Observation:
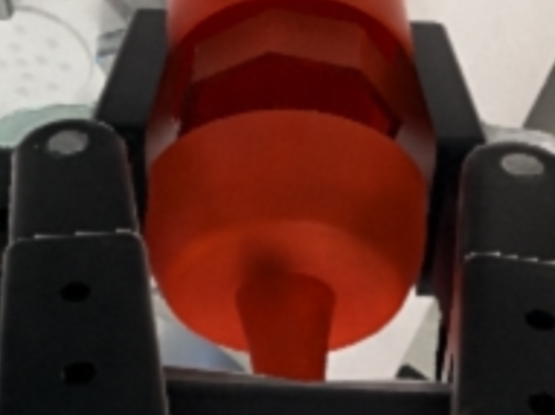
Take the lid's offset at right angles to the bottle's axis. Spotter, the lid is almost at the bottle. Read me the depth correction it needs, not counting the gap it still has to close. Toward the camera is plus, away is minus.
+2 mm
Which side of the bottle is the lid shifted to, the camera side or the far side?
The far side, 2 mm.
